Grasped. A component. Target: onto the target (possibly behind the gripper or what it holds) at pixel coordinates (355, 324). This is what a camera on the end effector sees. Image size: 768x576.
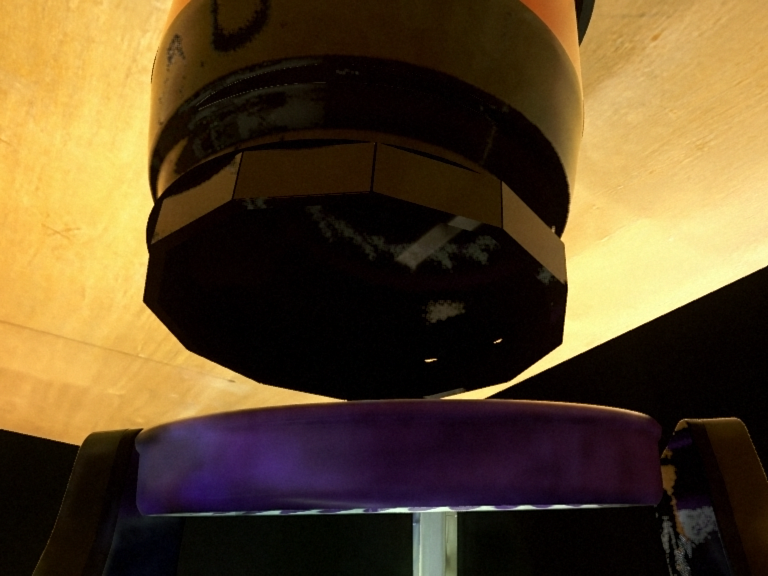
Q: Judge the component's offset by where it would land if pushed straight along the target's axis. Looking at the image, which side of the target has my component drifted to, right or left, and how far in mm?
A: Right, 7.0 mm
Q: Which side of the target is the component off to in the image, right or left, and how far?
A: Right, 7.0 mm
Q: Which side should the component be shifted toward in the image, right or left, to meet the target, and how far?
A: Left, 7.0 mm
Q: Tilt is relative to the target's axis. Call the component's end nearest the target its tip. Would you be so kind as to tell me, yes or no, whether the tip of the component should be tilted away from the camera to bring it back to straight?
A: Yes
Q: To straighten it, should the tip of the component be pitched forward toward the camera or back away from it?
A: The tip should be pitched back away from the camera.
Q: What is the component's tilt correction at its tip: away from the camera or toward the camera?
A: The tip needs 12.6° away from the camera.
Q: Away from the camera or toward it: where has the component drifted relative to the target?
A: Away from it
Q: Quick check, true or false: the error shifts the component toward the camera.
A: False
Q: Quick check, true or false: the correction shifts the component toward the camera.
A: True
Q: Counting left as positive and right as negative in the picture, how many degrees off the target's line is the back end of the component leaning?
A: -5.2°
